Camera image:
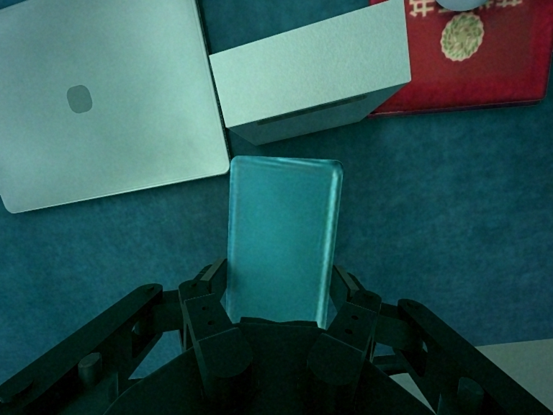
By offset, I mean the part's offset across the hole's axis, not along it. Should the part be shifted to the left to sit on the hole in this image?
No
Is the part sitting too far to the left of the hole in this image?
Yes
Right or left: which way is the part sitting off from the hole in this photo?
left
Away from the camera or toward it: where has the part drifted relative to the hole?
Toward it
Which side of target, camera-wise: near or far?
Near.
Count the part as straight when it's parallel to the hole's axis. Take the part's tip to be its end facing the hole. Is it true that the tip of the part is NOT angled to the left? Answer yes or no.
yes
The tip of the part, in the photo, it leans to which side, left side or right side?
right
